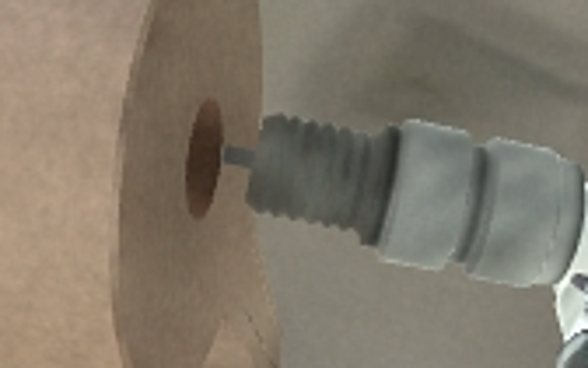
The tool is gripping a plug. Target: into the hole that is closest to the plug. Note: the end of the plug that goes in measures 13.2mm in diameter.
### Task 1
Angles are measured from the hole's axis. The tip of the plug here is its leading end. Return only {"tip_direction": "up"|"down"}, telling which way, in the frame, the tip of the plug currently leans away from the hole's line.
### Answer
{"tip_direction": "up"}
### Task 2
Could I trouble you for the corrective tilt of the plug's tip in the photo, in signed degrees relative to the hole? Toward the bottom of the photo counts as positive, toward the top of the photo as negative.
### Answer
+6°
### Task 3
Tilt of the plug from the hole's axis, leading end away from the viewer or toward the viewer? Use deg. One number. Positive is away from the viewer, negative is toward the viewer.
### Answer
-12
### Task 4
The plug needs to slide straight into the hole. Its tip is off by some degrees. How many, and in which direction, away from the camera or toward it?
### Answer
12 degrees, toward the camera.
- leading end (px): [220, 153]
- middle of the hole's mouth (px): [205, 158]
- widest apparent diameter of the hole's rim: 126 px
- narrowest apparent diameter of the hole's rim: 34 px
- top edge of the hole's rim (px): [212, 95]
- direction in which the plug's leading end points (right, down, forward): [-0.96, -0.21, -0.18]
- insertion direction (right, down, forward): [-0.99, -0.10, 0.02]
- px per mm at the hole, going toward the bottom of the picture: 8.2
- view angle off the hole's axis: 75°
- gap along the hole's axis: 1.2 mm
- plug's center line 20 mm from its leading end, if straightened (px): [380, 169]
